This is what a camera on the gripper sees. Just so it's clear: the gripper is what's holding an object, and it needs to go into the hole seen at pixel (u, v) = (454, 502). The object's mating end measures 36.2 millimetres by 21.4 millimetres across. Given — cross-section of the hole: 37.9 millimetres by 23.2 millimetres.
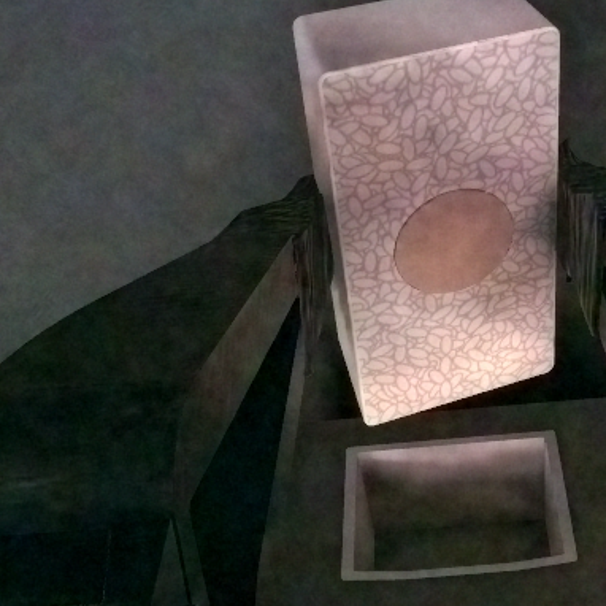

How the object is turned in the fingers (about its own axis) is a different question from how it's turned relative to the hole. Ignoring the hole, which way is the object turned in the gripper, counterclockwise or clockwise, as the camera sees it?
It's turned counterclockwise in the gripper.
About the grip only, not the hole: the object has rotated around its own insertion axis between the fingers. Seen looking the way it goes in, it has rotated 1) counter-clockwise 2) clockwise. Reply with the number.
1
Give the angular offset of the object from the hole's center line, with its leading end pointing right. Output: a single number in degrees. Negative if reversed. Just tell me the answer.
-1
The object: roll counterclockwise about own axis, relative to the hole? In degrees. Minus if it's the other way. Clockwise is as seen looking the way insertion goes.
16
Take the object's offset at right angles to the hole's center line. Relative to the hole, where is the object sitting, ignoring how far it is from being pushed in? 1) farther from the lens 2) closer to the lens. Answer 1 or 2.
1
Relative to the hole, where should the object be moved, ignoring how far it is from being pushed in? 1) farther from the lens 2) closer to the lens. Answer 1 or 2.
2
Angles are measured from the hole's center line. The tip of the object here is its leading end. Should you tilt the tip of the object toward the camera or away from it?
away
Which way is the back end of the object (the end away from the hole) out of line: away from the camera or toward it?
Away from the camera
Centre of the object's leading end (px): (444, 357)
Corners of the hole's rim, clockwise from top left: (356, 452), (545, 437), (565, 558), (353, 575)
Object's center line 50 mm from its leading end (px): (427, 133)
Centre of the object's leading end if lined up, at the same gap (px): (446, 431)
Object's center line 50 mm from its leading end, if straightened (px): (423, 157)
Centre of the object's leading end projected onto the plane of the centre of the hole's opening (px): (451, 429)
